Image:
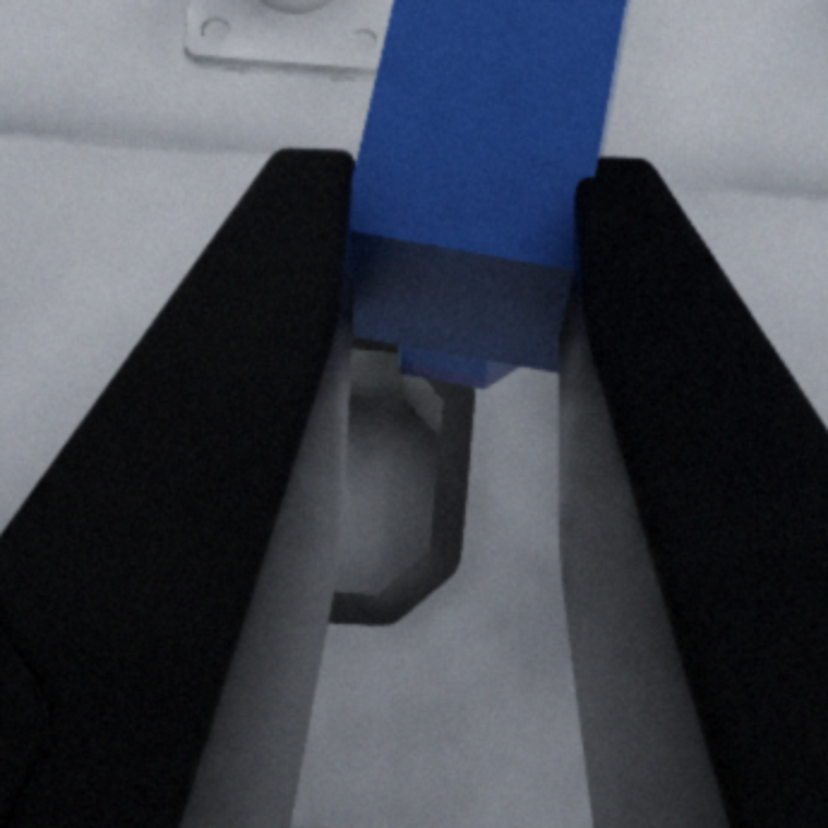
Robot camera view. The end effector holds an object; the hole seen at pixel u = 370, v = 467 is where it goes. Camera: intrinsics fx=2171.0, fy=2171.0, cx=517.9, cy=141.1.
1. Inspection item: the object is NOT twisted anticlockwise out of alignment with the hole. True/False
True
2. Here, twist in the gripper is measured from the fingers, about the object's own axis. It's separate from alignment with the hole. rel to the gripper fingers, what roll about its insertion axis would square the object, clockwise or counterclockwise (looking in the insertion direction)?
counterclockwise
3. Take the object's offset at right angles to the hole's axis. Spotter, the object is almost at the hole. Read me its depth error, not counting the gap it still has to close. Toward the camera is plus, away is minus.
-5 mm
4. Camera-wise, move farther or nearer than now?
Nearer
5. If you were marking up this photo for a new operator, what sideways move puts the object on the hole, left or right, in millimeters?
Left, 9 mm
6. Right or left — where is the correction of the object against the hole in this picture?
Left
